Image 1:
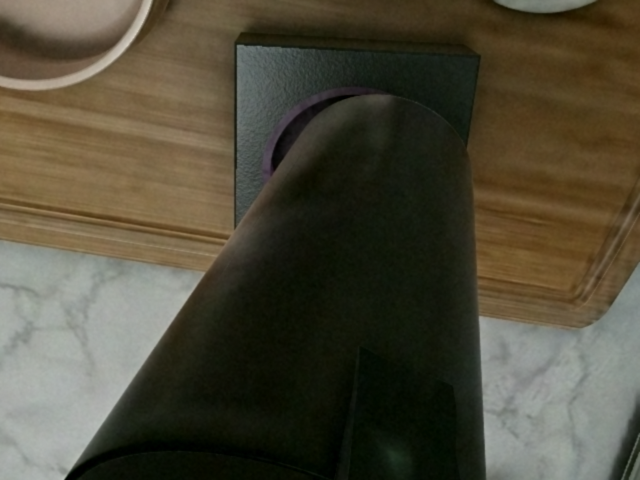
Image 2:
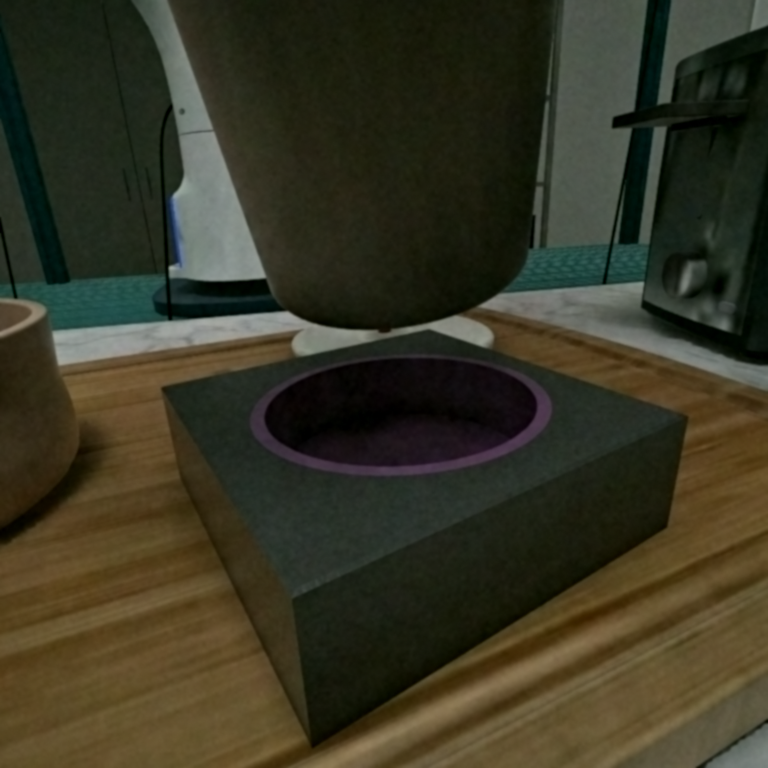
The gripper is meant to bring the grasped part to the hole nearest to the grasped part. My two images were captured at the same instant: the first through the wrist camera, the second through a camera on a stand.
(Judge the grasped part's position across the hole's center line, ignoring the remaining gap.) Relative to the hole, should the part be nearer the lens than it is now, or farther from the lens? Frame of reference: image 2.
Nearer
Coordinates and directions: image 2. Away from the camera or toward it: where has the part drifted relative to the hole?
Away from it
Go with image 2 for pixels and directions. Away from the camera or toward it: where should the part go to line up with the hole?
Toward it
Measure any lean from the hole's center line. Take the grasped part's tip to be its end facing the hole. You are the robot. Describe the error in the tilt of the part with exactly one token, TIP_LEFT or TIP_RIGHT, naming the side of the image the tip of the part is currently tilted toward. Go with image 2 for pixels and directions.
TIP_RIGHT
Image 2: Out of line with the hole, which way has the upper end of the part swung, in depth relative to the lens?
Toward the lens
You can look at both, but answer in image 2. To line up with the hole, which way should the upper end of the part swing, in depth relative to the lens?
Away from the lens
